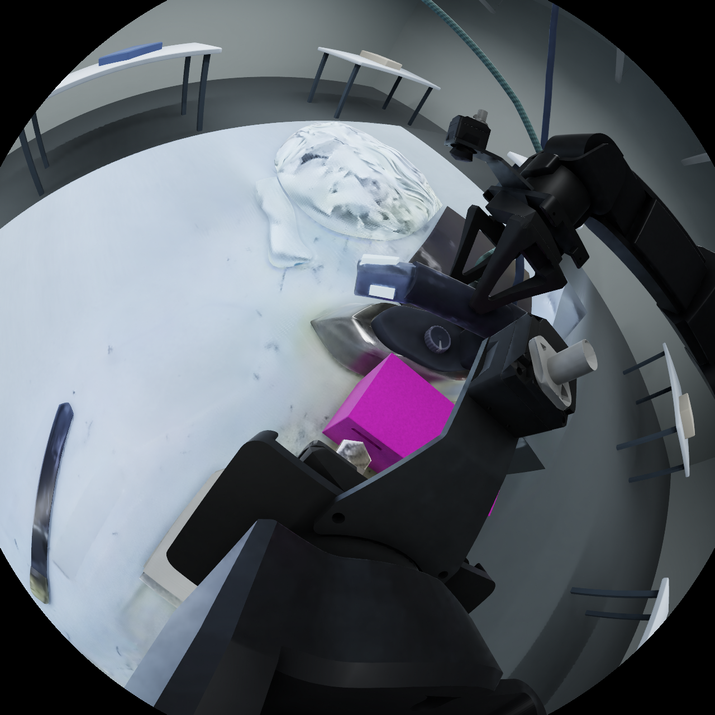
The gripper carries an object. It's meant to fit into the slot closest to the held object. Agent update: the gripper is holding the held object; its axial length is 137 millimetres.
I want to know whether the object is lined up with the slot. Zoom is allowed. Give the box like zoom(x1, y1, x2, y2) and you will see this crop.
zoom(320, 380, 420, 480)
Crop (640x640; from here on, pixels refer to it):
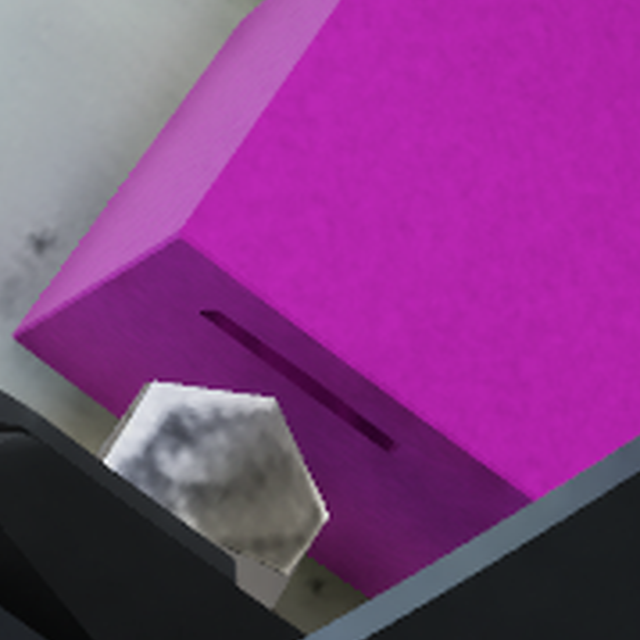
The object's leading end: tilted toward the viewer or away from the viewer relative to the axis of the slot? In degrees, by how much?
3 degrees away
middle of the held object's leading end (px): (270, 399)
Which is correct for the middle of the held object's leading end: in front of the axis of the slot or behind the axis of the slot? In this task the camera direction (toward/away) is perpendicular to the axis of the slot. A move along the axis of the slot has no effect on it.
in front
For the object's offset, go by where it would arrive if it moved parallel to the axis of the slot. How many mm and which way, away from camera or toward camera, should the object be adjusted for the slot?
5.5 mm away from the camera.
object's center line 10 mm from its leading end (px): (223, 473)
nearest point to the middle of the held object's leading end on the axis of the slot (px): (277, 421)
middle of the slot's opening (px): (303, 381)
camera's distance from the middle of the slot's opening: 20.2 cm
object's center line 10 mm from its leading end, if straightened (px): (221, 474)
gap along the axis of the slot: 5.6 mm
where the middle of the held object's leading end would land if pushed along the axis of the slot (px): (297, 358)
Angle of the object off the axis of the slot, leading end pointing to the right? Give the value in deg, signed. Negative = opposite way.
-1
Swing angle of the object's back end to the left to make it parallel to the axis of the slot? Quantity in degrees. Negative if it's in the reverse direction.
1
